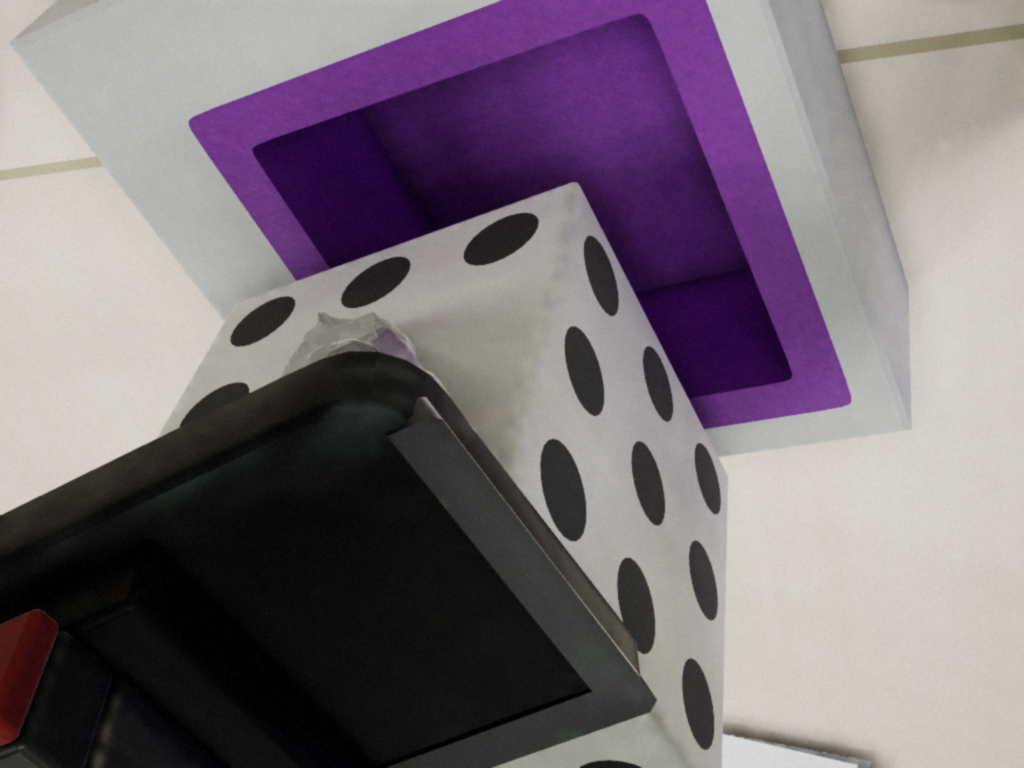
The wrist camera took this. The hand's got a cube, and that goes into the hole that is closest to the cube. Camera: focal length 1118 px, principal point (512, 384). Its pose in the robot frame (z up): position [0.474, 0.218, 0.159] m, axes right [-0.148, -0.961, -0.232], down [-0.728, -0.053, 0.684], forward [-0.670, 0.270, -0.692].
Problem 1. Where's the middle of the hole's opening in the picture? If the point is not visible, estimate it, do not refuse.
(526, 265)
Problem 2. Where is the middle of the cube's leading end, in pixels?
(487, 390)
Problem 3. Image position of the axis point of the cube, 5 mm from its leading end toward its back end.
(481, 411)
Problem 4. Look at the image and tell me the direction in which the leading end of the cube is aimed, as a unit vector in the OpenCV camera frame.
[0.16, -0.64, 0.75]
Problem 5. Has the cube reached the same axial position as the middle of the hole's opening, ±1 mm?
no
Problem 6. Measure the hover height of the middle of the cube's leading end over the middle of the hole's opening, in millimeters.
8
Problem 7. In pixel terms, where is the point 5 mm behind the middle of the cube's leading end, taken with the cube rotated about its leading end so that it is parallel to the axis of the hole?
(479, 413)
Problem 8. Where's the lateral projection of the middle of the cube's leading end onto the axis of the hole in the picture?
(514, 300)
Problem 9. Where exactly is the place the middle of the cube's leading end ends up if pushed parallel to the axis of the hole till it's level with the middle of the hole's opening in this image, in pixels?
(500, 354)
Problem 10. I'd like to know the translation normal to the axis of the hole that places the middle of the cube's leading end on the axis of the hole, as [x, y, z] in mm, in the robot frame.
[17.7, -6.9, 0.0]
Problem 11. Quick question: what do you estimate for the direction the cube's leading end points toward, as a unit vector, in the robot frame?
[-0.06, 0.08, -1.00]
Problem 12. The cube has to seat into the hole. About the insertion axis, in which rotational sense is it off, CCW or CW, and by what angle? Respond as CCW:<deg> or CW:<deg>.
CCW:1.5
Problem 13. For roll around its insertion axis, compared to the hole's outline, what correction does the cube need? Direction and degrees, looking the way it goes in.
Clockwise 1.5°
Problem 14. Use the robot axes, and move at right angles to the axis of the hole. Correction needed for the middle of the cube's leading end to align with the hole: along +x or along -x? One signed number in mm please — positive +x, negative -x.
18
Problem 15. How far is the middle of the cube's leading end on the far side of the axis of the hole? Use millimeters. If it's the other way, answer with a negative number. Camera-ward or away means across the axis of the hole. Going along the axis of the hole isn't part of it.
19
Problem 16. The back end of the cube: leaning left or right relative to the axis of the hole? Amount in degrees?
3.0° right
